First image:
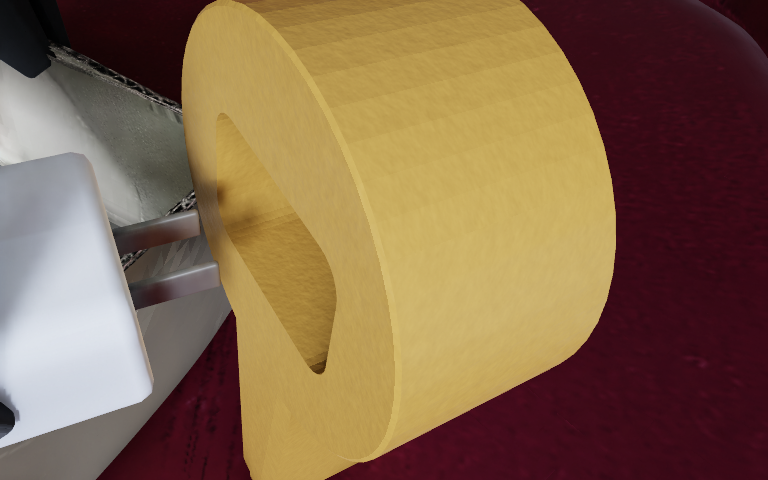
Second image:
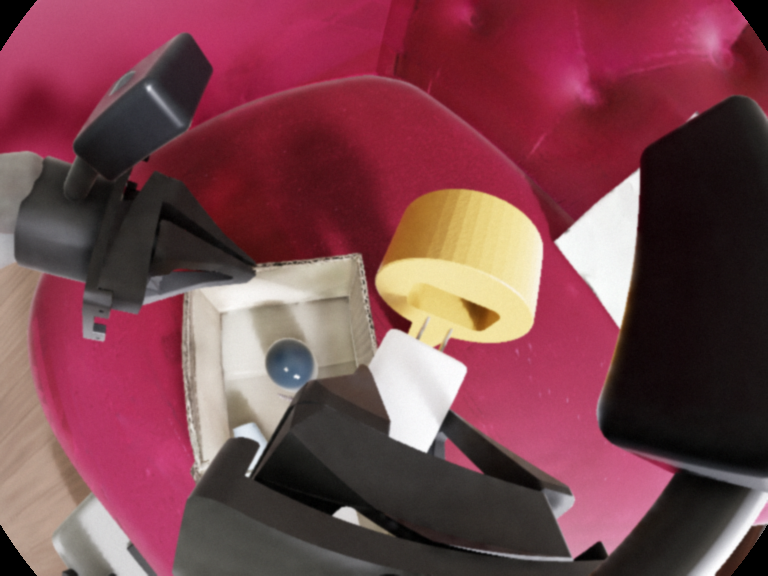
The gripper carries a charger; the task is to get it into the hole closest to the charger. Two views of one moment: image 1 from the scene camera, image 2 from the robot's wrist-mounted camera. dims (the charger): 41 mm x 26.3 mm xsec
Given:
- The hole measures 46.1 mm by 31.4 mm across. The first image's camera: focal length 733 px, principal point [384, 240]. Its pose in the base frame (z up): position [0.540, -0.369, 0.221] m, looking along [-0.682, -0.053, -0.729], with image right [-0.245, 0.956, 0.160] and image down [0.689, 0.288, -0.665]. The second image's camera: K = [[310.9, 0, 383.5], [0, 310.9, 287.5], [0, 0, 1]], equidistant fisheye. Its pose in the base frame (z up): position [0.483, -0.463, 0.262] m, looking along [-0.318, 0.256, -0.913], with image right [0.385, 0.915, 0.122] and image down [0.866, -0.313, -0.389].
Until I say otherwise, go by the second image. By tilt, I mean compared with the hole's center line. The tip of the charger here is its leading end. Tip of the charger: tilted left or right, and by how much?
Right by 7°
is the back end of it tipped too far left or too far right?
left
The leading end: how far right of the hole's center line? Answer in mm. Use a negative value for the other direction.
-3.7
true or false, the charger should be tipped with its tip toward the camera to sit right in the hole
false
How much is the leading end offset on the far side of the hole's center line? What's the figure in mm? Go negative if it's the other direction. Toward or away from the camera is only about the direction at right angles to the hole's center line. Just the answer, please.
-0.3
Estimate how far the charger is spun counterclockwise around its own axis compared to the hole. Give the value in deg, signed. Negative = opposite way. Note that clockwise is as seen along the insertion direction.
0
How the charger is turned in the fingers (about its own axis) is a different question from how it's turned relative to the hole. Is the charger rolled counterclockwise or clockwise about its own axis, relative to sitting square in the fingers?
Counterclockwise
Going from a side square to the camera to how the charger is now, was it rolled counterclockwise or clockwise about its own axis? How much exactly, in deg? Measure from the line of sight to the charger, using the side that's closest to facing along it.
Clockwise, 7°
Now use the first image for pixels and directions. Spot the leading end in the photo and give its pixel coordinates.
[209, 246]
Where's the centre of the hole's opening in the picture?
[268, 242]
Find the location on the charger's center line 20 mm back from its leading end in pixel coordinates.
[91, 277]
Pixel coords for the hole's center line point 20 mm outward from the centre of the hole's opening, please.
[159, 278]
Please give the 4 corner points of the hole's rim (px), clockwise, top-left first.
[215, 97], [341, 277], [321, 389], [217, 218]
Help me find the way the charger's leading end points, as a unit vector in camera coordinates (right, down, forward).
[0.90, -0.26, 0.34]
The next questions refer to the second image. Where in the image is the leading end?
[439, 323]
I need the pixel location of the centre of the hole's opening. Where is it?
[451, 309]
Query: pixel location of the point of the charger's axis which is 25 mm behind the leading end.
[417, 368]
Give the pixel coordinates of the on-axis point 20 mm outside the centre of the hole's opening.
[440, 345]
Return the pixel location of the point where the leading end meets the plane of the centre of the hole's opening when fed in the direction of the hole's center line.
[444, 306]
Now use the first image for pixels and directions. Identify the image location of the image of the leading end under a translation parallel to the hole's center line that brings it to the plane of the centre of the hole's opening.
[259, 230]
